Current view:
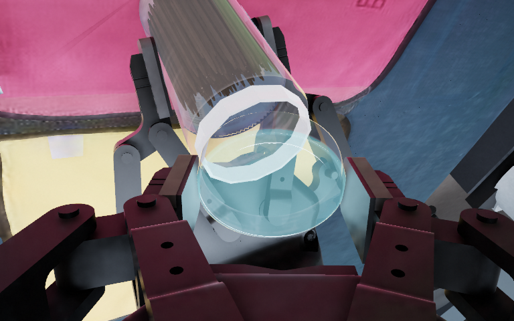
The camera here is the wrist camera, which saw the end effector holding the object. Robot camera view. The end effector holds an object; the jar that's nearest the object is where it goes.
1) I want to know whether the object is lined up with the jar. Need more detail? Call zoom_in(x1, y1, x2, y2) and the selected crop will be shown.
zoom_in(170, 30, 430, 290)
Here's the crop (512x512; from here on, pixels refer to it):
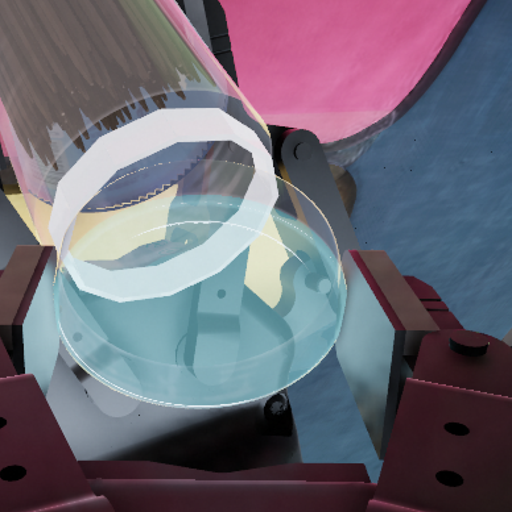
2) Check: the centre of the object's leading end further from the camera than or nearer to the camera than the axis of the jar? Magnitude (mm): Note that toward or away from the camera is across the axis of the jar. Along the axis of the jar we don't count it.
Nearer, 0.6 mm
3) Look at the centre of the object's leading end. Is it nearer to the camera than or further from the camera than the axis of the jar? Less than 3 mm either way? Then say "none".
none
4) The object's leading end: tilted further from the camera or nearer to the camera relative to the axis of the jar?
Further
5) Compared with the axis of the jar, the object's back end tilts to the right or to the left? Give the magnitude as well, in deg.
Left, 17.6°
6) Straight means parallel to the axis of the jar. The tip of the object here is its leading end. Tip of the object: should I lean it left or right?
Left.
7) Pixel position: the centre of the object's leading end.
[198, 273]
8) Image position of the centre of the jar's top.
[173, 225]
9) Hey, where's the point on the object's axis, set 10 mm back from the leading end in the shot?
[198, 309]
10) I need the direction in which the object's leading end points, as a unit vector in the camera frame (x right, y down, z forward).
[0.01, -0.65, 0.76]
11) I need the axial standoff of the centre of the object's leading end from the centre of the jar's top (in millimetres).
14.0 mm
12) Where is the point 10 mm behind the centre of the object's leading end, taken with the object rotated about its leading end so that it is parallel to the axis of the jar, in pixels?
[218, 312]
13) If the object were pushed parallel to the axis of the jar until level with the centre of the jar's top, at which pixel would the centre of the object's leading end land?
[171, 224]
